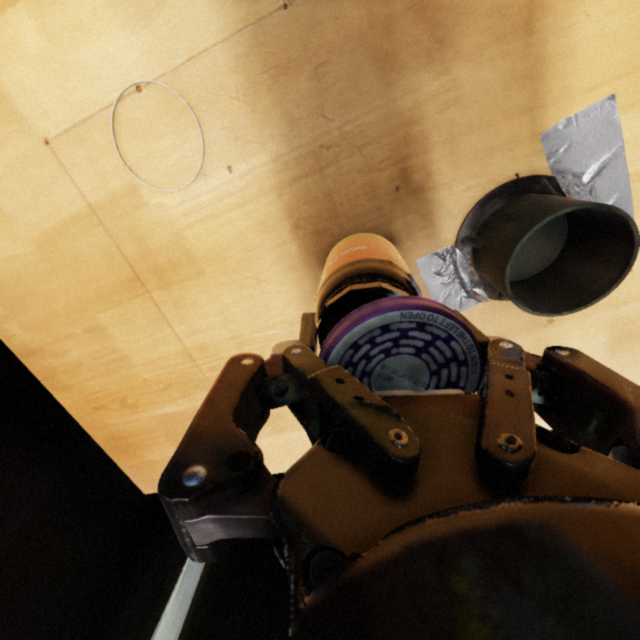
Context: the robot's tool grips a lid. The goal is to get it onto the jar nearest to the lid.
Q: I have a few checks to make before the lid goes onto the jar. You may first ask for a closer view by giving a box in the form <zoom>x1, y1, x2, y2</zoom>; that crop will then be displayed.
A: <zoom>270, 240, 520, 490</zoom>
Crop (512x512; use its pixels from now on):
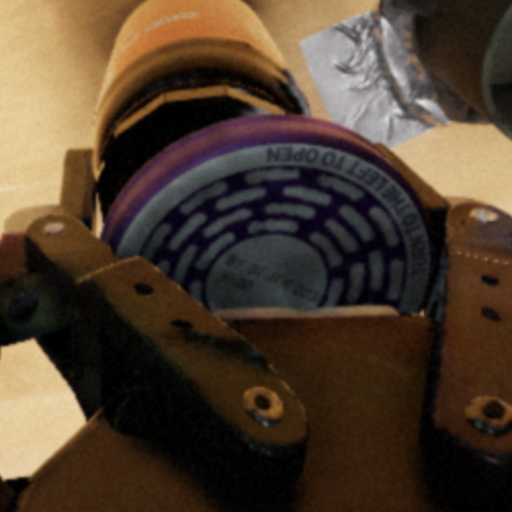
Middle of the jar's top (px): (206, 198)
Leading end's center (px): (256, 264)
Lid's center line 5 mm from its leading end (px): (262, 278)
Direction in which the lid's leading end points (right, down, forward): [-0.01, -0.41, 0.91]
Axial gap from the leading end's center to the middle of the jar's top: 38.8 mm
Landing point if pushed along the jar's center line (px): (237, 177)
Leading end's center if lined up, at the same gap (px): (216, 288)
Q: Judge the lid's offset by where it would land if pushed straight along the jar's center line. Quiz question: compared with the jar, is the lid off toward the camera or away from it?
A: Toward it
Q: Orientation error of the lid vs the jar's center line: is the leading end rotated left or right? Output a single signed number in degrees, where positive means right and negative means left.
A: -7
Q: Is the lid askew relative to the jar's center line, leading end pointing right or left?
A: Left
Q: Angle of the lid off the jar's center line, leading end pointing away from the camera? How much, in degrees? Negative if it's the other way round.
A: +1
